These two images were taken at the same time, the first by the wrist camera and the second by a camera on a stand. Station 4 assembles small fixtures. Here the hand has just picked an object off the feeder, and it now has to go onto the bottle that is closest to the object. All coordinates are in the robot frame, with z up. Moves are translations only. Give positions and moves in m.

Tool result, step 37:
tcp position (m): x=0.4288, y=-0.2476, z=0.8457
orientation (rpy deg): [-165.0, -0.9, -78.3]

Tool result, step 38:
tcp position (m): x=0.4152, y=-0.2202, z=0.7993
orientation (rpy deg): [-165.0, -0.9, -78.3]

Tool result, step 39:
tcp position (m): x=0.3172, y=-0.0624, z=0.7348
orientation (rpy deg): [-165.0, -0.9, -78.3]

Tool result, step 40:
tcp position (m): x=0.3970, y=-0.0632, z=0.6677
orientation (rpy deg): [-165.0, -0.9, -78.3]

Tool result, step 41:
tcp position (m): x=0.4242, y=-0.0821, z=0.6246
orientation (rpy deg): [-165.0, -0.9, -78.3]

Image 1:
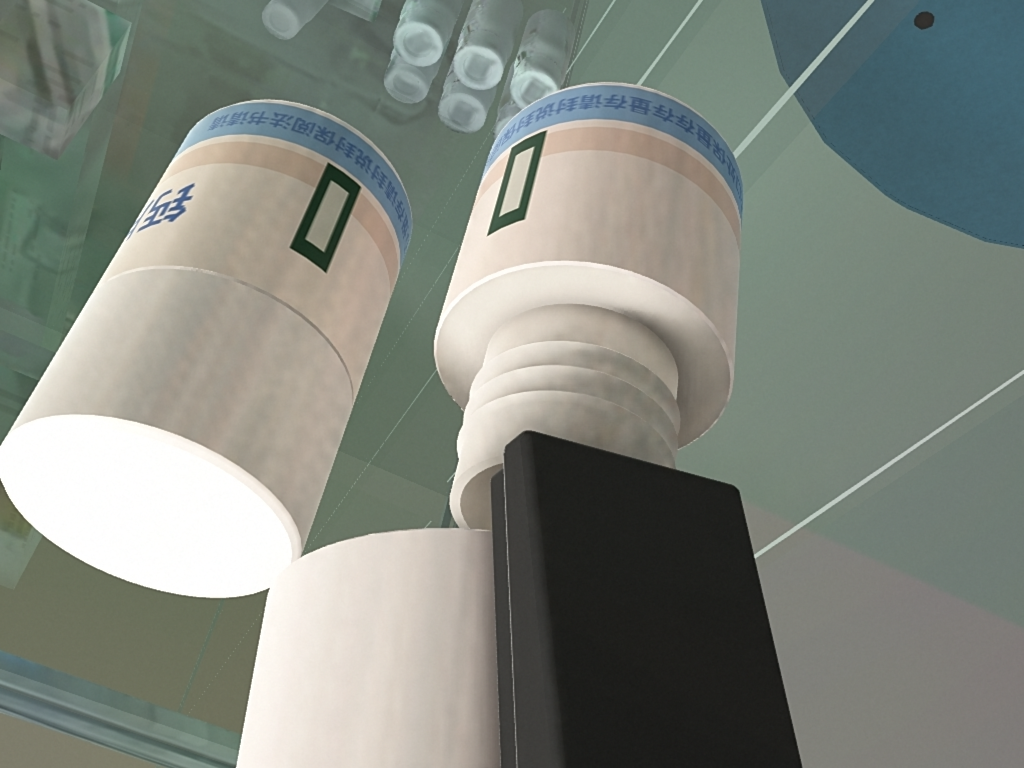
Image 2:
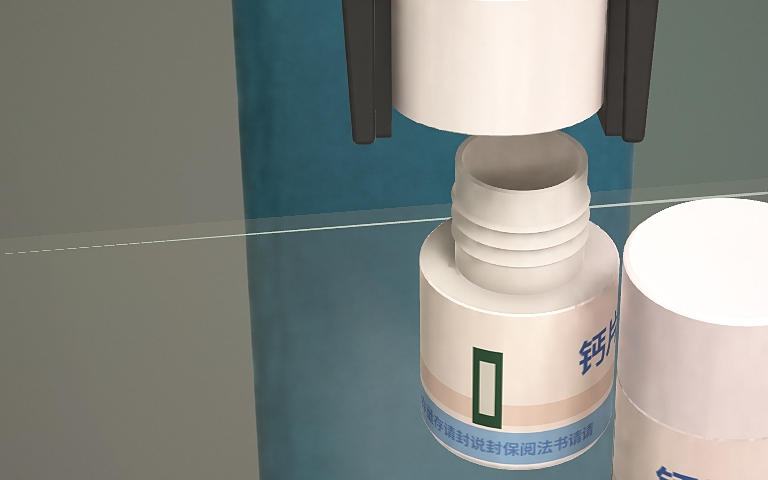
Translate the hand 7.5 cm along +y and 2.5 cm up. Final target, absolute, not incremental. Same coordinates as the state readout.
x=0.4242, y=-0.0071, z=0.6496
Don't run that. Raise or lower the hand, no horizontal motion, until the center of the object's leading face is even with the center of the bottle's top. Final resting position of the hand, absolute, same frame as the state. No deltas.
x=0.4242, y=-0.0821, z=0.6039
